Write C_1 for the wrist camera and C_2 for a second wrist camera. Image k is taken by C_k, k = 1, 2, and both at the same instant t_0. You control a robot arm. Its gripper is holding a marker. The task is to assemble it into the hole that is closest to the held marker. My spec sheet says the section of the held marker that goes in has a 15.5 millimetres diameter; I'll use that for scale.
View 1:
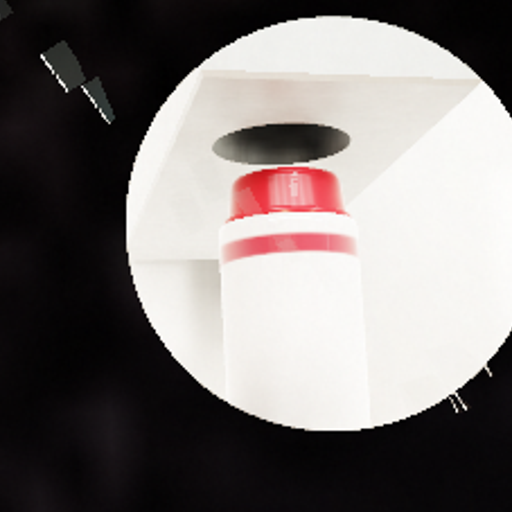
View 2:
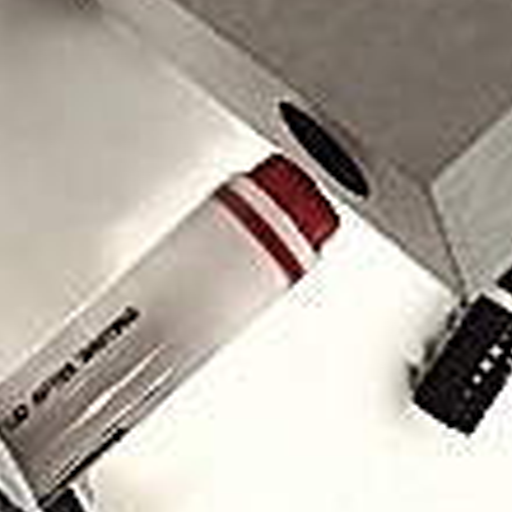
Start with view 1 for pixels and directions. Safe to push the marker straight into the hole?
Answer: No. Move the marker 3.4 mm away from the camera. Then guide it straight in.
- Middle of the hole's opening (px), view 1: (281,145)
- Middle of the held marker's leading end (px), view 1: (285,178)
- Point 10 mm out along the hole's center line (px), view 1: (287,228)
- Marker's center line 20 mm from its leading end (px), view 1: (296,355)
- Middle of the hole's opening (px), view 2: (323,150)
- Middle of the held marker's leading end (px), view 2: (310,189)
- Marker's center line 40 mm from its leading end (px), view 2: (66,407)
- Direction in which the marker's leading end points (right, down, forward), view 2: [0.75, -0.66, 0.04]
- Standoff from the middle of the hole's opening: 5.0 mm
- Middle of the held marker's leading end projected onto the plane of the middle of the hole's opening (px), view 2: (340,161)
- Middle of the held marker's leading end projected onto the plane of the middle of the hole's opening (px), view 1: (282,136)
